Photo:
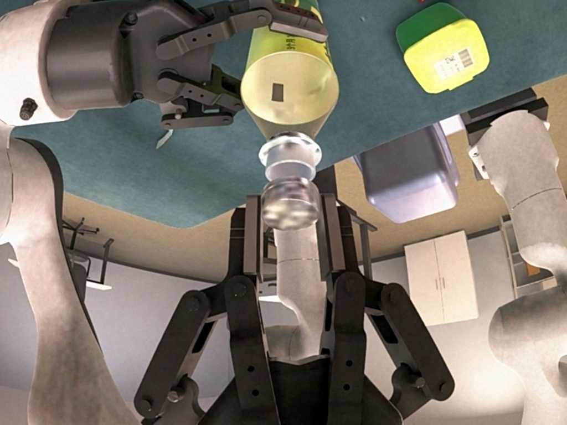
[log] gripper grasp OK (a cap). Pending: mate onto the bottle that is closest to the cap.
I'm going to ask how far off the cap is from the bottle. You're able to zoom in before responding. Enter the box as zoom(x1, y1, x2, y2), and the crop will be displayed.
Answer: zoom(230, 160, 330, 260)
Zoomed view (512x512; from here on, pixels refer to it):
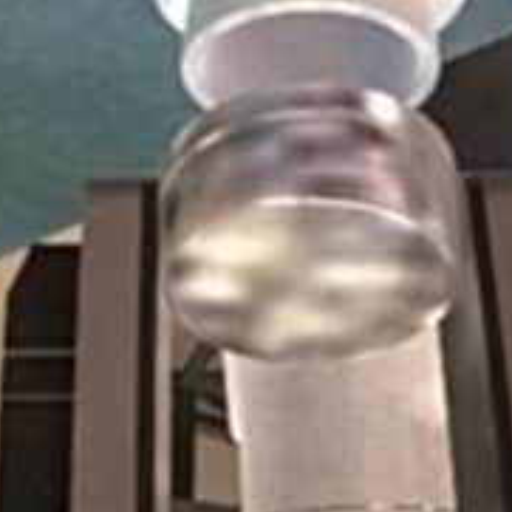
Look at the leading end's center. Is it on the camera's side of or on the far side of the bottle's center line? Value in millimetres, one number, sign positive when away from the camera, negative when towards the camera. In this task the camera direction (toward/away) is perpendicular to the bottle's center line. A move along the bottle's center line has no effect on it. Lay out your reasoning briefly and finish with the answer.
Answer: Leading end at (307, 183), bottle at (310, 76)
Gap along the axis ≈ 10.3 mm
Pushed straight on, it lands at (305, 90)
Its miss has a component of 13.5 px away from the camera
Scale that way ≈ 5.35 px/mm
Offset = 13.5 / 5.35 = 2.5 mm
So: 2.5
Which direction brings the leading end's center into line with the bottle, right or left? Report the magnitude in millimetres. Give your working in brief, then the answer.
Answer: Leading end at (307, 183), bottle at (310, 76)
Gap along the axis ≈ 10.3 mm
Pushed straight on, it lands at (305, 90)
Its miss has a component of 4.6 px left
Scale that way ≈ 10.29 px/mm
Offset = 4.6 / 10.29 = 0.4 mm
So: Right, 0.4 mm
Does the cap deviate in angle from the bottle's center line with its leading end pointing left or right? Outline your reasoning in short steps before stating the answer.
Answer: Leading end at (307, 183)
10 mm back along its center line: (312, 268)
If it were straight, that would be at (308, 280)
The difference has a component of 3.8 px right
At about 11.02 px/mm, that's 3.8 / 11.02 = 0.3 mm
Its back end leans asin(0.3 / 10) = 2° that way, so its leading end points left
So: Left
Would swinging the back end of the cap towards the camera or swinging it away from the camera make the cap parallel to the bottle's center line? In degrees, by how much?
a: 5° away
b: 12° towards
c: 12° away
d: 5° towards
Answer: c
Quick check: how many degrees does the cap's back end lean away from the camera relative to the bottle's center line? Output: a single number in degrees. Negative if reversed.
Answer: -12
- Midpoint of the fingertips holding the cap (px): (309, 281)
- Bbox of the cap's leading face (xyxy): [159, 80, 454, 270]
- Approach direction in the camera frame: [0.00, -0.92, 0.40]
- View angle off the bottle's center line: 58°
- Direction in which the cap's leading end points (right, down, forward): [-0.03, -0.81, 0.59]
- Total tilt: 12°
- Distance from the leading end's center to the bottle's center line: 2.6 mm
